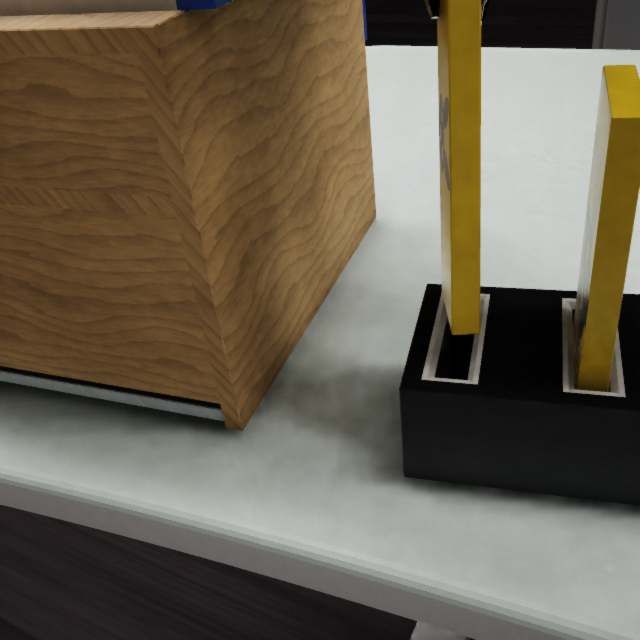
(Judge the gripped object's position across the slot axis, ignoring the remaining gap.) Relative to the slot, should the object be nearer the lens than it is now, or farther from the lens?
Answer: Nearer
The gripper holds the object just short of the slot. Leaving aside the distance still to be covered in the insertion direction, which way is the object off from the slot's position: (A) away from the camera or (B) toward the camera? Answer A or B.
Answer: A
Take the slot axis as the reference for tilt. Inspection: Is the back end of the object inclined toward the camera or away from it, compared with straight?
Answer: The back end is inclined 14° away from the camera.
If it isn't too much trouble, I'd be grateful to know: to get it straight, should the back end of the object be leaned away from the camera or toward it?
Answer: Toward
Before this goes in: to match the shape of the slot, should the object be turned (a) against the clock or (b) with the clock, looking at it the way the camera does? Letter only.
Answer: b
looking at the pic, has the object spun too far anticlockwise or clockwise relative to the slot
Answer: anticlockwise
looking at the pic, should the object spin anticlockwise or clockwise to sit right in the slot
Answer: clockwise
